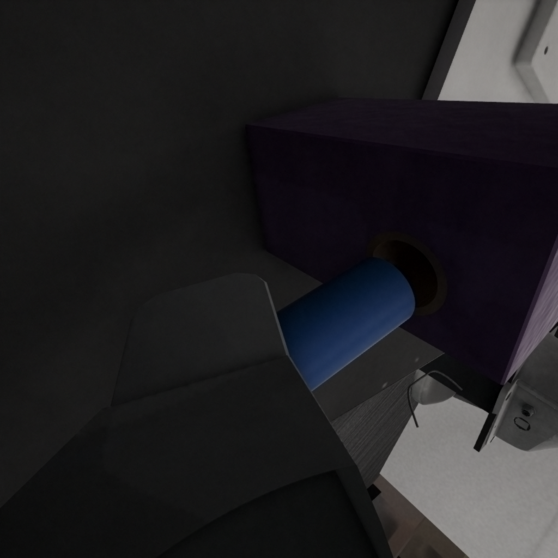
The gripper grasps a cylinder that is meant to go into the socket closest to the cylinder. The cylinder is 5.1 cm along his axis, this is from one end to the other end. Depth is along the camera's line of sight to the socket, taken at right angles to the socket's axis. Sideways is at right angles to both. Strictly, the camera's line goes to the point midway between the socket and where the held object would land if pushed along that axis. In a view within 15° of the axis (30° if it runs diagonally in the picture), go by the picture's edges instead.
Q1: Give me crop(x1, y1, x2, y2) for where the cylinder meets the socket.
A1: crop(250, 170, 500, 420)
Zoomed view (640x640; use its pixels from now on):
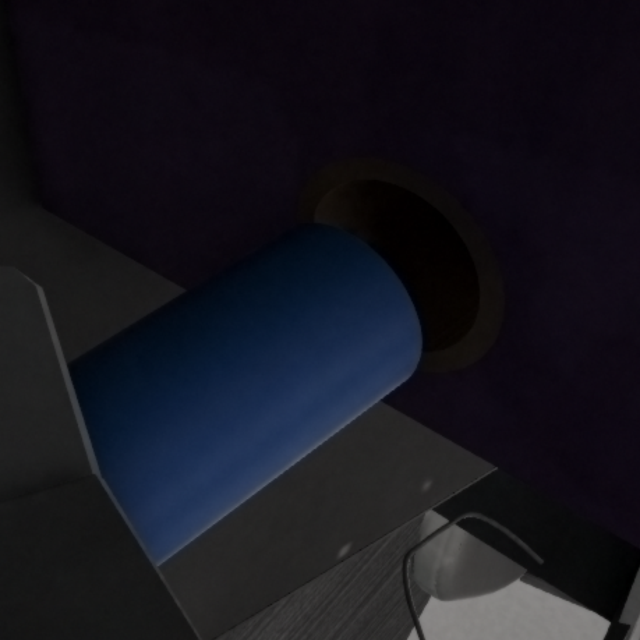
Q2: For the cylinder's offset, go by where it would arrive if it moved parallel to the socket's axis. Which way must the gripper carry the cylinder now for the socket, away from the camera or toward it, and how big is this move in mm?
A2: Away from the camera, 3 mm.
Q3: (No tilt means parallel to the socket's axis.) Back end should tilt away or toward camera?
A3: toward
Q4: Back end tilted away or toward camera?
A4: away
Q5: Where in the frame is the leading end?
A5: [348, 300]
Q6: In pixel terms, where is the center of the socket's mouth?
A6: [388, 267]
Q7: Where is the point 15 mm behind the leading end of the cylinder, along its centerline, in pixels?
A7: [210, 394]
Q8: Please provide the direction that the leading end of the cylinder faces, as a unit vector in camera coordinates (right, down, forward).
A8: [0.81, -0.46, 0.36]
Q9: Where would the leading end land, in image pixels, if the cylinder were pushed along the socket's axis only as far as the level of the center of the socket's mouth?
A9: [409, 257]
